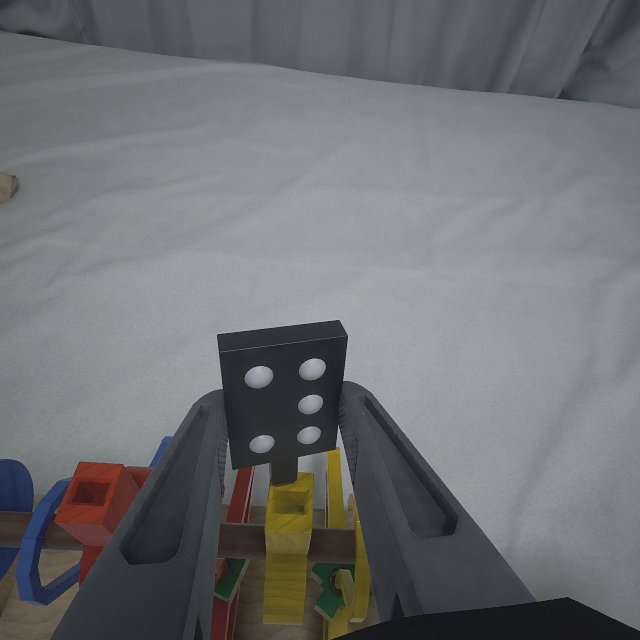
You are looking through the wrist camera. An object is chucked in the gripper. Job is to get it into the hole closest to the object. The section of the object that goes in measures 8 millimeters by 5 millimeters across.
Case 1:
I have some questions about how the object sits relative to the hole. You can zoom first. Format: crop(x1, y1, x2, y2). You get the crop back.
crop(210, 420, 360, 570)
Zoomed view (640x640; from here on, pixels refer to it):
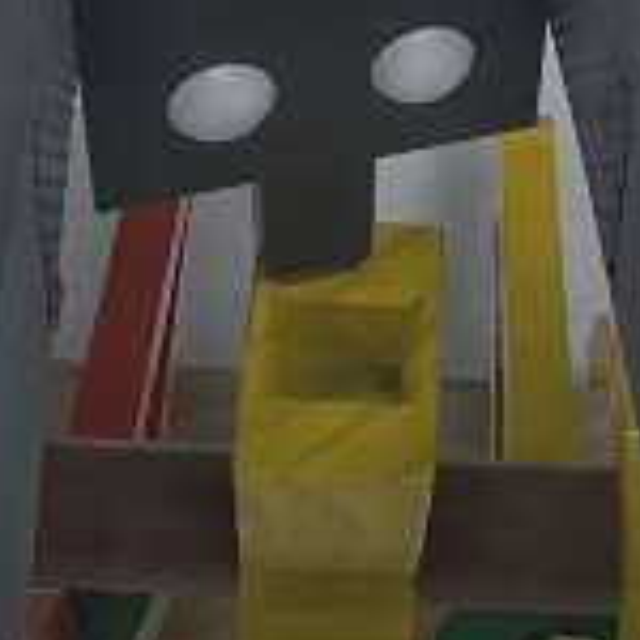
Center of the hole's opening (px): (343, 342)
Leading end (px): (312, 262)
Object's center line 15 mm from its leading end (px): (312, 130)
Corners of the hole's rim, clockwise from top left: (278, 288), (415, 296), (410, 397), (268, 389)
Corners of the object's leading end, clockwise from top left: (260, 249), (353, 229), (365, 276), (270, 297)
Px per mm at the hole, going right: 13.9
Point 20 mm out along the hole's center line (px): (348, 234)
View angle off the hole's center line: 18°
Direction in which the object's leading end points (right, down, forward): [-0.05, 0.82, 0.57]
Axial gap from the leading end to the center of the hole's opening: 2 mm
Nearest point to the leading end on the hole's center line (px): (343, 330)
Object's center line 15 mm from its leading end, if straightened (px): (313, 177)

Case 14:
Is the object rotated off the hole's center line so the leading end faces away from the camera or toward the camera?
Toward

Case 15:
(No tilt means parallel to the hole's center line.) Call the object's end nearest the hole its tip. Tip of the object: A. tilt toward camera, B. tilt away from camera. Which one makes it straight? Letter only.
B

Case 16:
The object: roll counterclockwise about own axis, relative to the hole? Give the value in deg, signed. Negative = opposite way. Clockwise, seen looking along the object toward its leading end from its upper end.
16

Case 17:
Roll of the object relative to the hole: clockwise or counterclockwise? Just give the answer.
Counterclockwise

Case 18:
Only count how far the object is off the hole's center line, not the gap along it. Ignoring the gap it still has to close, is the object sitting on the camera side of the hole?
No

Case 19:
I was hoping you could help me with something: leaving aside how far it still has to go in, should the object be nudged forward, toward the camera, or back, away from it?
forward

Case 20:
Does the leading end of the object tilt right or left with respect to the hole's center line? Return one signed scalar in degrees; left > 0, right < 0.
-1
